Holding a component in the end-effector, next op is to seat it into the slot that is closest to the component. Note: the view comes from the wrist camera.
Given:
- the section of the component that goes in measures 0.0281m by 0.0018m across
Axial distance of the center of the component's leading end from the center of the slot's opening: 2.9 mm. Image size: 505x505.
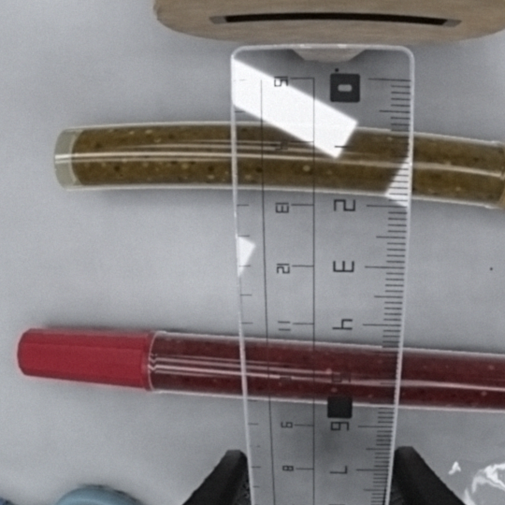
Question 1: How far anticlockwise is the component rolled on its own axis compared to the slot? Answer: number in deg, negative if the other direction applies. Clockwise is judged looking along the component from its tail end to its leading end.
3
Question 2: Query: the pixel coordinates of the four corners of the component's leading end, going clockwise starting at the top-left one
x=232, y=46, x=412, y=46, x=410, y=48, x=234, y=47
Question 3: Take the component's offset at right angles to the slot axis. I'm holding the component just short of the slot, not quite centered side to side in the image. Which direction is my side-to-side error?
Leftward.
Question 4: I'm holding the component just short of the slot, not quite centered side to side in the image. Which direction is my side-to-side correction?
Rightward.
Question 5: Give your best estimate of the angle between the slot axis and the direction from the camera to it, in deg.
76°
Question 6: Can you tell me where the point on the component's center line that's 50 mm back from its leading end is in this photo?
x=320, y=346
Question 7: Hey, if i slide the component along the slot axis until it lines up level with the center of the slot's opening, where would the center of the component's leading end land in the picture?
x=321, y=26
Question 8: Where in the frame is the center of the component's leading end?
x=322, y=44
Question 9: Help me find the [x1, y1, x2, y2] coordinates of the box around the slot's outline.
[221, 15, 449, 25]
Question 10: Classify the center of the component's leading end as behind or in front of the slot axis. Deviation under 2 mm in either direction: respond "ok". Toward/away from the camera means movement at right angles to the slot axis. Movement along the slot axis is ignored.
Behind
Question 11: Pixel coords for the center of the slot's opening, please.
x=336, y=16
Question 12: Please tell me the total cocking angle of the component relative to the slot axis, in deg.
1°
